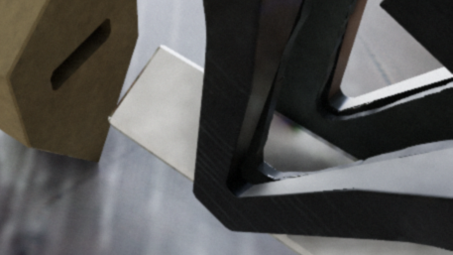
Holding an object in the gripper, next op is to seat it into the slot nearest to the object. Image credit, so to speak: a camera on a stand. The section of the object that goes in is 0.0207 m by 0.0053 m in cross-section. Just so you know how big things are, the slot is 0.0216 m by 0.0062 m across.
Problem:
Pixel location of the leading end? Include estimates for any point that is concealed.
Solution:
(133, 82)
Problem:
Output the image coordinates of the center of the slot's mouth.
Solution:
(81, 54)
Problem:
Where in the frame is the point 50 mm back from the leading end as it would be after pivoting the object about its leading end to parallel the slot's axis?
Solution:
(348, 197)
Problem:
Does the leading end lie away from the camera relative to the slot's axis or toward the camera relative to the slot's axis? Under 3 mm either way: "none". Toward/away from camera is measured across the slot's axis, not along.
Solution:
none
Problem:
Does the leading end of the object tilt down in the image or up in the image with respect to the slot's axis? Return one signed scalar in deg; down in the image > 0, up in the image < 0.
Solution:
-5
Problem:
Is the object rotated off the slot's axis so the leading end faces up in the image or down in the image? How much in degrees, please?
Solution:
up, 5 degrees
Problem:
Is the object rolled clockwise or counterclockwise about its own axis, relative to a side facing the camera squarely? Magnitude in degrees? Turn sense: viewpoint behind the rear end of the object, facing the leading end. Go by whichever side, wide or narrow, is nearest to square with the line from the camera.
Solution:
clockwise, 12 degrees
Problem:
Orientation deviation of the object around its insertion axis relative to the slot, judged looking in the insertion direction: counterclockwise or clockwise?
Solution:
counterclockwise
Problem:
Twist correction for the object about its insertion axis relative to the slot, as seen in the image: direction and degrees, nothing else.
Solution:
clockwise 19°
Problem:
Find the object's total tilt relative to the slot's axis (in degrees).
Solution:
5 degrees
